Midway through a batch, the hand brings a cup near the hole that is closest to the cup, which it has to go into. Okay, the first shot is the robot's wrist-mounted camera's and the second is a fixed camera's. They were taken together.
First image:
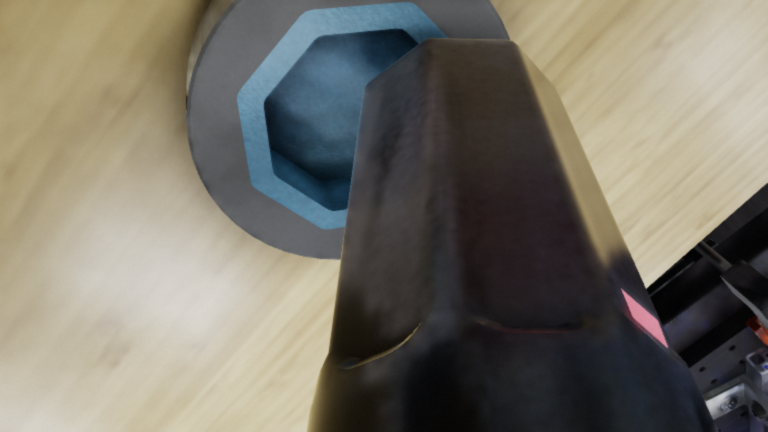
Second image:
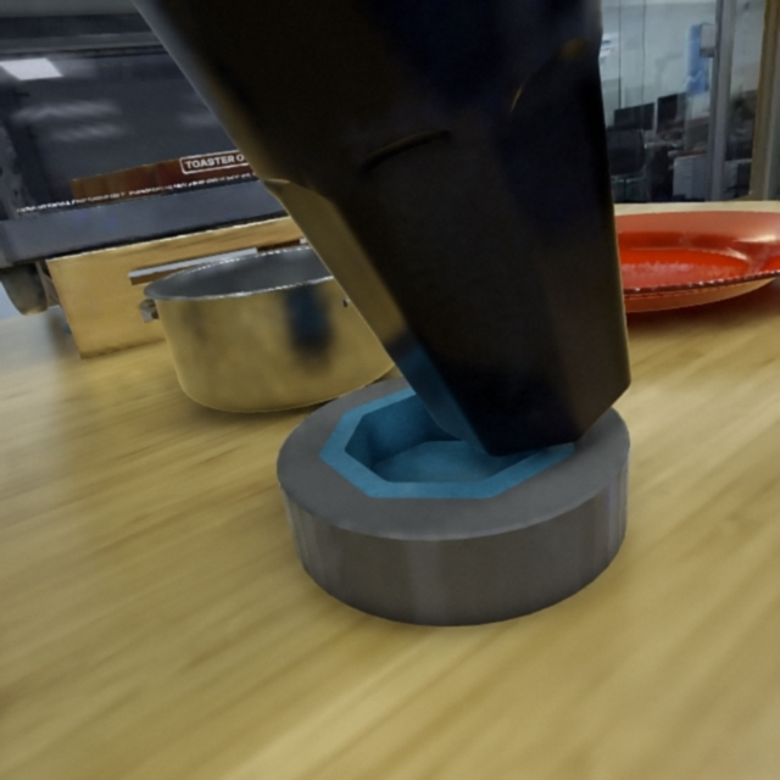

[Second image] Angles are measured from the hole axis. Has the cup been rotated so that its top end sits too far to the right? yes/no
no
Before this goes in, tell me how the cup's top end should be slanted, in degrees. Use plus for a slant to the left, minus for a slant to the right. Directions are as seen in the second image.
-15°
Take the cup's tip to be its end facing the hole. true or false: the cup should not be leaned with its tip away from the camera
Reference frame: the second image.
true
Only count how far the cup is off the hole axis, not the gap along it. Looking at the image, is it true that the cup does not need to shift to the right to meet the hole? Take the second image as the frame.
Yes
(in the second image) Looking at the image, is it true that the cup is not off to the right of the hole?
No
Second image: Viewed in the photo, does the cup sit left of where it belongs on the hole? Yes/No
No
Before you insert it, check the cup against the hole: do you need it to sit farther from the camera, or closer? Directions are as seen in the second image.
Closer
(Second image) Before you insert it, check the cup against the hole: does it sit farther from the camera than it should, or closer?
Farther
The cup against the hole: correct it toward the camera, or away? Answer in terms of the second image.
toward the camera
